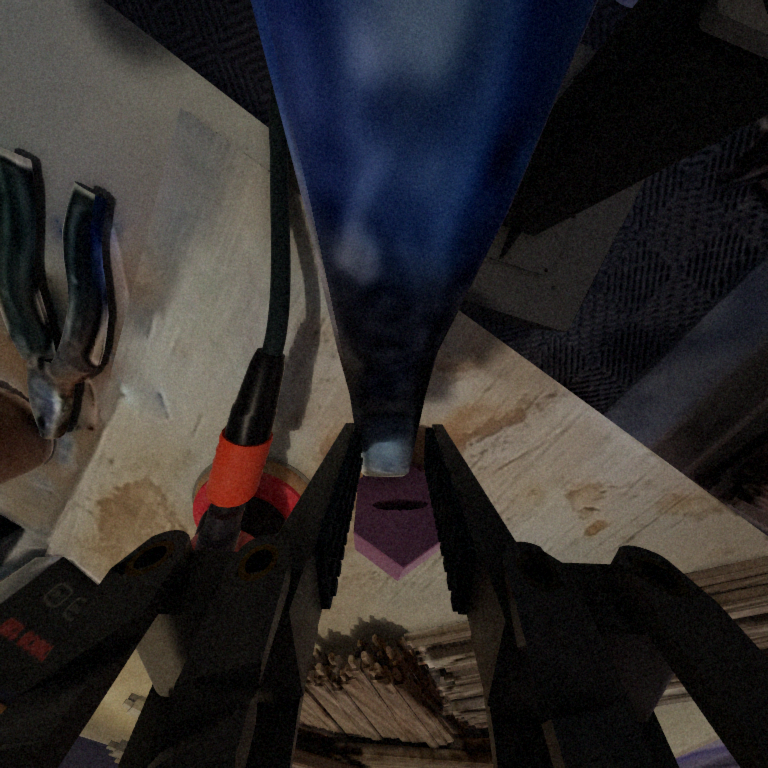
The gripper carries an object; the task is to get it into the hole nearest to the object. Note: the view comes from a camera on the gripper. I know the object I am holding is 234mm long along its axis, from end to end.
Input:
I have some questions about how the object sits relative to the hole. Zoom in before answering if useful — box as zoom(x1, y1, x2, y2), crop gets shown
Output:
zoom(270, 340, 500, 570)
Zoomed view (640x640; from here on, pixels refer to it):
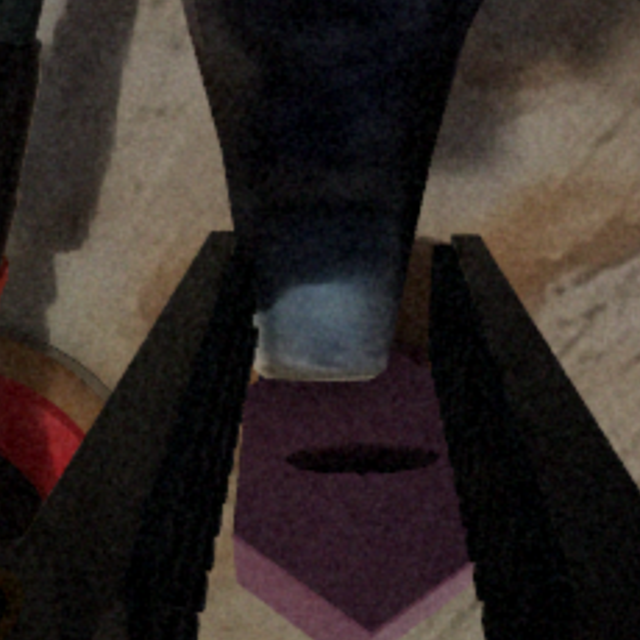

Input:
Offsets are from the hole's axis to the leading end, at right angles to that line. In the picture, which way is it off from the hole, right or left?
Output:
left

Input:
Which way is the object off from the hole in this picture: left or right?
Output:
left

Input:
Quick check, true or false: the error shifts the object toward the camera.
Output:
False

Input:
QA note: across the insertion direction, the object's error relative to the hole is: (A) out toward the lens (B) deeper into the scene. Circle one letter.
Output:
B

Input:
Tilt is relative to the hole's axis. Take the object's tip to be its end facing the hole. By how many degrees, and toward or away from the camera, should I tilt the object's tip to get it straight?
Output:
9 degrees, toward the camera.

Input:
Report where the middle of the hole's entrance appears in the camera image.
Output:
(363, 458)

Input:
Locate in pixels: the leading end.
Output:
(318, 378)

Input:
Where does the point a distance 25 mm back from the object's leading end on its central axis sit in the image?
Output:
(324, 332)

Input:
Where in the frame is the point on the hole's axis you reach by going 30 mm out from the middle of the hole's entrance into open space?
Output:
(379, 389)

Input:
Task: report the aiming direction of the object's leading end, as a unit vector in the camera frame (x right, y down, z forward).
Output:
[-0.04, 0.64, 0.77]

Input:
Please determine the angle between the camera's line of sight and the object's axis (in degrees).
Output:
18

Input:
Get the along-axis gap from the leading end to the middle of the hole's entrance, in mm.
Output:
9.0

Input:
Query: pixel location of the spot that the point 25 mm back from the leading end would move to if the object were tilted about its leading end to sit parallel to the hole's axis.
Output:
(326, 313)

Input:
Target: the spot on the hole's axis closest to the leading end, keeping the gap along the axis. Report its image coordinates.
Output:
(367, 439)

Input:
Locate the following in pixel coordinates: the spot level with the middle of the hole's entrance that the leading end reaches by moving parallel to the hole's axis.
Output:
(316, 398)

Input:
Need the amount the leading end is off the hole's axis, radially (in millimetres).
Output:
15.8

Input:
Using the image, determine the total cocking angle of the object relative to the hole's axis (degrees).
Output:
9
